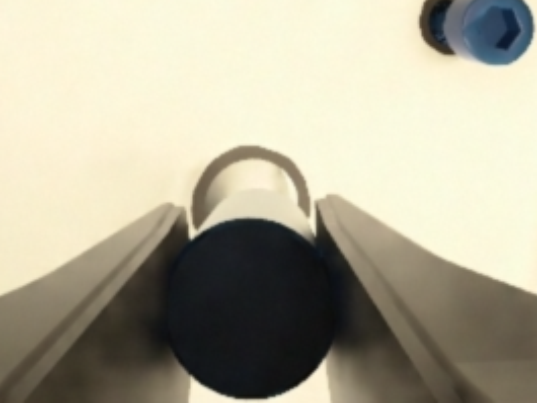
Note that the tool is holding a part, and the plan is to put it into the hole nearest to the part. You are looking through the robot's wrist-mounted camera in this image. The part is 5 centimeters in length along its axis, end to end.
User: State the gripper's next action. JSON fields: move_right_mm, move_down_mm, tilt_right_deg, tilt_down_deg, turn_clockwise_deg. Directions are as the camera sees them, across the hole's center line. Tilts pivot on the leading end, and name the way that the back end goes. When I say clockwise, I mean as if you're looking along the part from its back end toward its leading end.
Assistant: {"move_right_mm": 5.0, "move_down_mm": 2.2, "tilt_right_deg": 12, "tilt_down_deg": 9, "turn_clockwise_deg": 0}
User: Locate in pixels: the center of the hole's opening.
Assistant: (251, 207)
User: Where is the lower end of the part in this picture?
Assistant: (257, 244)
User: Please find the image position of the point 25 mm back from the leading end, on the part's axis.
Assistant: (254, 269)
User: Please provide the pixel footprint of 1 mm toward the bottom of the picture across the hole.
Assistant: 5.6
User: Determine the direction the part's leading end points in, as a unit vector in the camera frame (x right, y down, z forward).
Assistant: [0.04, 0.13, 0.99]
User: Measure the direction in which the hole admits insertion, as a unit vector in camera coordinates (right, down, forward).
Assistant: [-0.16, -0.03, 0.99]
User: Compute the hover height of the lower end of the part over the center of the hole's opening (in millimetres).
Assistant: 31.8
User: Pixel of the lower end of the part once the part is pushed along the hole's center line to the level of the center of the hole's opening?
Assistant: (223, 195)
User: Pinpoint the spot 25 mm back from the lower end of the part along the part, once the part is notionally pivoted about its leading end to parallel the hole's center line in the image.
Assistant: (298, 302)
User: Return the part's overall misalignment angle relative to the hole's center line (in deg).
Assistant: 14.8
